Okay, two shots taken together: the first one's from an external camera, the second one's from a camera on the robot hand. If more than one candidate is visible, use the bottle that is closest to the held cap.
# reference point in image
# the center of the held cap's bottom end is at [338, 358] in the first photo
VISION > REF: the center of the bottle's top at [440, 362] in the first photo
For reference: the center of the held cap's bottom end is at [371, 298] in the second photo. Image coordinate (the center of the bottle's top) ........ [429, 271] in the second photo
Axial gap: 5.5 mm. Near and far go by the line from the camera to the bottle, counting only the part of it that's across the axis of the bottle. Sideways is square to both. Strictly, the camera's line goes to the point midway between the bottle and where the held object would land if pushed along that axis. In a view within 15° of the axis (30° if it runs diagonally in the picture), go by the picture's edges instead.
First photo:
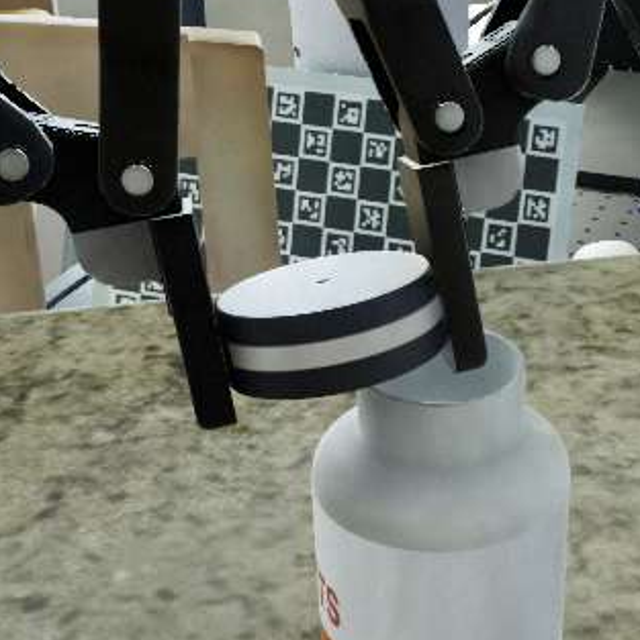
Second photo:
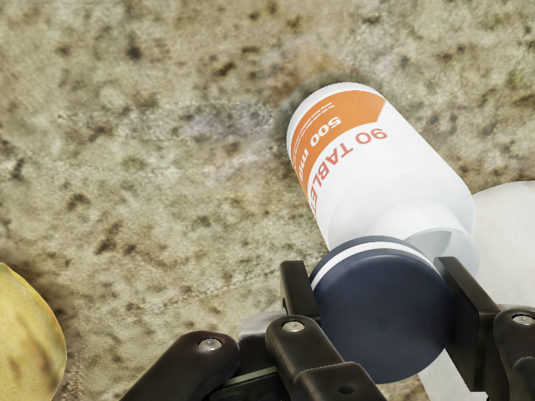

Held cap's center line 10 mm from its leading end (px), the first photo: [327, 305]
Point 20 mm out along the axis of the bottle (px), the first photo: [440, 266]
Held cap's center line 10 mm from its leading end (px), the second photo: [379, 315]
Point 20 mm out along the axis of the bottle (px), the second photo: [458, 315]
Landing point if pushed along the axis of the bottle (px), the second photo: [366, 286]
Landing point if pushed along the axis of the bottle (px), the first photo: [339, 384]
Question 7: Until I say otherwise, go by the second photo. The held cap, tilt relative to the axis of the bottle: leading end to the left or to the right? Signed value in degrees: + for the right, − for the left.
0.0
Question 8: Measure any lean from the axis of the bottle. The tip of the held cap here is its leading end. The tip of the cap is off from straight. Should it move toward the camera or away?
toward
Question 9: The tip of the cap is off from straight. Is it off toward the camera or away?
away
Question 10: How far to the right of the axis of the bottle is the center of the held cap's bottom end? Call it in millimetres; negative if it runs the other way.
-19
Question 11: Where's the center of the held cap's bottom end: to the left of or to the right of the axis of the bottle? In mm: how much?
Left, 19 mm
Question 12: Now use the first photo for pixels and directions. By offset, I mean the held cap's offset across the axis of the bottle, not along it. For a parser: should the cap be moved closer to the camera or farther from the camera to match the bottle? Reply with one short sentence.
It should be moved farther from the camera.
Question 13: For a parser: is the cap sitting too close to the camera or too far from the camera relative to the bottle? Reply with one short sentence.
It is too close to the camera.
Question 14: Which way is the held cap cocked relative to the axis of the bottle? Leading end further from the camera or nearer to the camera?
Nearer
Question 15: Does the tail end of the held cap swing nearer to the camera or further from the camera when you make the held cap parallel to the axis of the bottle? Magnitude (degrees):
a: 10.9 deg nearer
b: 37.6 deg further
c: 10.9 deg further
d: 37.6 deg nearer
a
